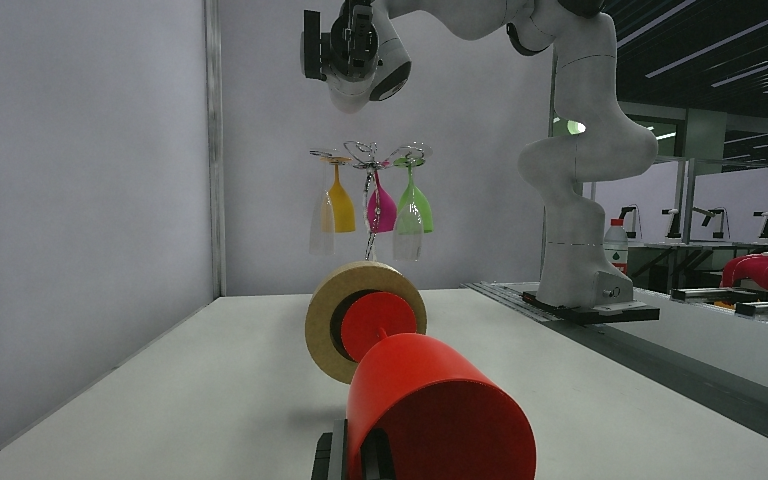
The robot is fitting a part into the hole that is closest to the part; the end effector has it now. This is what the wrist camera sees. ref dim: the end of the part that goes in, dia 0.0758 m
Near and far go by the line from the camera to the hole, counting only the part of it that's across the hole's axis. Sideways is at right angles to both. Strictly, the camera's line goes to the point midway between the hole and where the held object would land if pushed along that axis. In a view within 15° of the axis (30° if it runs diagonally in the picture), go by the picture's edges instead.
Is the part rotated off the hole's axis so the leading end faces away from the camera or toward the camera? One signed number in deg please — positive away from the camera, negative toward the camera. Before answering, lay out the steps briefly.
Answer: Leading end at (379, 329)
50 mm back along its center line: (389, 351)
If it were straight, that would be at (389, 352)
The difference has a component of 1.1 px toward the camera
At about 1.14 px/mm, that's 1.1 / 1.14 = 1.0 mm
Its tail end leans asin(1.0 / 50) = 1° that way, so its leading end points away from the camera
=> 1

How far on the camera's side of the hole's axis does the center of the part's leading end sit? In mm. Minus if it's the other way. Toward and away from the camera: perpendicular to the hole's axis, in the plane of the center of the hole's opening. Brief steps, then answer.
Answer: Leading end at (379, 329), hole at (368, 326)
Gap along the axis ≈ 3.5 mm
Pushed straight in, it lands at (378, 327)
Its miss has a component of 5.2 px away from the camera
Scale that way ≈ 0.94 px/mm
Offset = 5.2 / 0.94 = 5.5 mm
=> -5.5

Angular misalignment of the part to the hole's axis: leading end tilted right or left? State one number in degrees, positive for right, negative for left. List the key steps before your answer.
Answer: Leading end at (379, 329)
50 mm back along its center line: (389, 351)
If it were straight, that would be at (389, 352)
The difference has a component of 0.8 px right
At about 1.22 px/mm, that's 0.8 / 1.22 = 0.7 mm
Its tail end leans asin(0.7 / 50) = 1° that way, so its leading end points left
=> -1

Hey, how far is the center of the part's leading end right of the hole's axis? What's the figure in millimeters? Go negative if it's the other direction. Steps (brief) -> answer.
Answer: Leading end at (379, 329), hole at (368, 326)
Gap along the axis ≈ 3.5 mm
Pushed straight in, it lands at (378, 327)
Its miss has a component of 9.4 px right
Scale that way ≈ 1.0 px/mm
Offset = 9.4 / 1.0 = 9.4 mm
=> 9.4

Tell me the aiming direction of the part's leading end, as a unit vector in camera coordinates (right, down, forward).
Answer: [-0.19, -0.05, 0.98]

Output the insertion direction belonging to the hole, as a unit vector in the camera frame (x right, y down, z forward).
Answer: [-0.18, -0.07, 0.98]

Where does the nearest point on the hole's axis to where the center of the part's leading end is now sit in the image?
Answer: (368, 328)
